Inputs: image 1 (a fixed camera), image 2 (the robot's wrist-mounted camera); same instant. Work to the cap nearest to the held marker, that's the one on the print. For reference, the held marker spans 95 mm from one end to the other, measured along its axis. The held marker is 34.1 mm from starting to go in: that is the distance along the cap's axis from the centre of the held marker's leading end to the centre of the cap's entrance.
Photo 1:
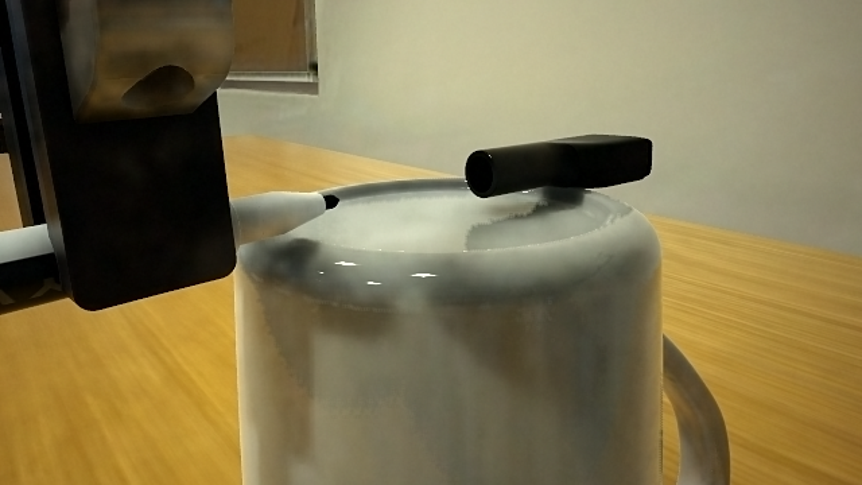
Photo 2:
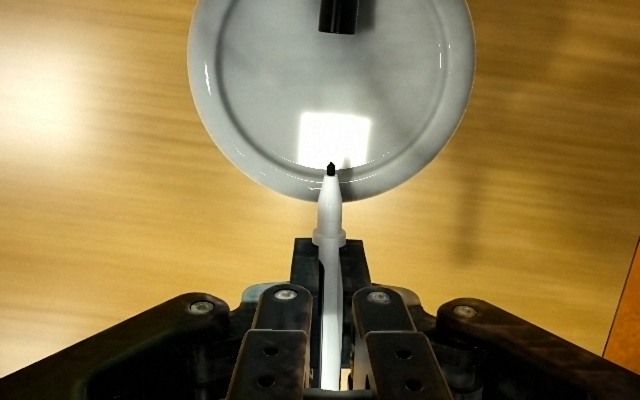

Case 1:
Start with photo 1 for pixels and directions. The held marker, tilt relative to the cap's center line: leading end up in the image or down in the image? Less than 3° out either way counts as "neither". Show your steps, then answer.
Leading end at (339, 199)
30 mm back along its center line: (168, 236)
If it were straight, that would be at (162, 229)
The difference has a component of 8.3 px down in the image
At about 6.95 px/mm, that's 8.3 / 6.95 = 1.2 mm
Its tail end leans asin(1.2 / 30) = 2° that way, so its leading end points up in the image
So: neither

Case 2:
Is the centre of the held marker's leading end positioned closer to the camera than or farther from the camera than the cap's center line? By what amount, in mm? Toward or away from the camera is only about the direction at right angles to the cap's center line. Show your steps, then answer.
Photo 1: leading end at (339, 199), cap at (480, 174)
Photo 2: leading end at (331, 160), cap at (336, 33)
Let g be the gap along the axis, d the offset away from photo 1's camera, and s the offset downward in photo 1
s ≈ 0.3 mm
In photo 1 it looks 24.3 mm out along the axis: 0.74 g + 0.67 d = 24.3
In photo 2 it looks 1.7 mm across the axis (right is positive): -0.98 d + 0.19 s = 1.7
Solving: g = 34.4 mm, d = -1.7 mm
So: closer, 1.7 mm

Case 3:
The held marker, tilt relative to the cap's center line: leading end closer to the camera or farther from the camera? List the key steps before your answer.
If it were straight, the held marker would be seen about 60° from end-on
It's seen about 57° from end-on
Its tail end leans 60 - 57 = 3° closer to the camera, so its leading end points farther from the camera
So: farther

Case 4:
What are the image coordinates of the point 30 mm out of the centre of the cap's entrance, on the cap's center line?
(355, 195)

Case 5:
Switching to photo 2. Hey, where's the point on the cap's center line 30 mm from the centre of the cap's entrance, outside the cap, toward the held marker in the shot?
(326, 145)

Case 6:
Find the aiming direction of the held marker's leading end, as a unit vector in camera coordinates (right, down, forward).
[0.02, -0.95, -0.32]

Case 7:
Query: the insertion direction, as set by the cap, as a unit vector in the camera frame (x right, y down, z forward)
[0.09, -0.95, -0.29]

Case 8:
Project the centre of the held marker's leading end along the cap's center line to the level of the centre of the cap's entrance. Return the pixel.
(343, 33)

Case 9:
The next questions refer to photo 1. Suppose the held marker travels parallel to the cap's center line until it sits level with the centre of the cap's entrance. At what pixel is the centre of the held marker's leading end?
(485, 175)

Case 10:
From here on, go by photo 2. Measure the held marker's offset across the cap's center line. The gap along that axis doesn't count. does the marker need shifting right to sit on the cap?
no

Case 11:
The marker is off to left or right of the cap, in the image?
Right

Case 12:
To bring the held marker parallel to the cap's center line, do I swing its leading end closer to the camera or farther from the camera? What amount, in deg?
farther, 2°
